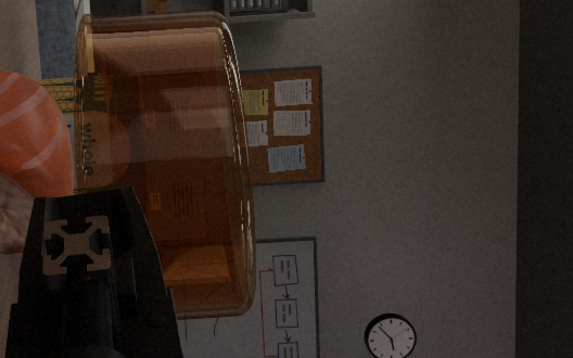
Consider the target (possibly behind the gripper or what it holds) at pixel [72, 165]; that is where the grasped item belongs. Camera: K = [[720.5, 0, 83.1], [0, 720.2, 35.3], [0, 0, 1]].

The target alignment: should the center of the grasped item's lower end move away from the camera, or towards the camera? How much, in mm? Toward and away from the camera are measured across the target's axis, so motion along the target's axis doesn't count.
Can't tell exactly from this view: somewhere between 19.0 mm towards and 1.0 mm away. A closer look or another angle would help.

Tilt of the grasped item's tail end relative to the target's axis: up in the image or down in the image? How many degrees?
0°

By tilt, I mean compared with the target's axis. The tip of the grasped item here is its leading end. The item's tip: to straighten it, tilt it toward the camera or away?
Toward, by 5°.

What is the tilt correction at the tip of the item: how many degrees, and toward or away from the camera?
5° toward the camera

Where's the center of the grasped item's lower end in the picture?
(97, 165)

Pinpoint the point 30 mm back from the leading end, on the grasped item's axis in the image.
(205, 158)

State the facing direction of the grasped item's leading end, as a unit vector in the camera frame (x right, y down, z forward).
[-0.99, 0.08, 0.12]

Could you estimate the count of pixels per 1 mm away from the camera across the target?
0.2

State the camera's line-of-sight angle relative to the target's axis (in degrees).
86°

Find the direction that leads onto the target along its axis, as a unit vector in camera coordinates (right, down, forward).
[-1.00, 0.07, 0.04]

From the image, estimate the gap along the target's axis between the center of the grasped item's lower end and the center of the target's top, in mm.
6.7 mm

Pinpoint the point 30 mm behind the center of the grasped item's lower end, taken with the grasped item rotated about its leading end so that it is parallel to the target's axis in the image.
(205, 158)

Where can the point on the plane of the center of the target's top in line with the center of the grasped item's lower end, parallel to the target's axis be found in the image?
(73, 166)
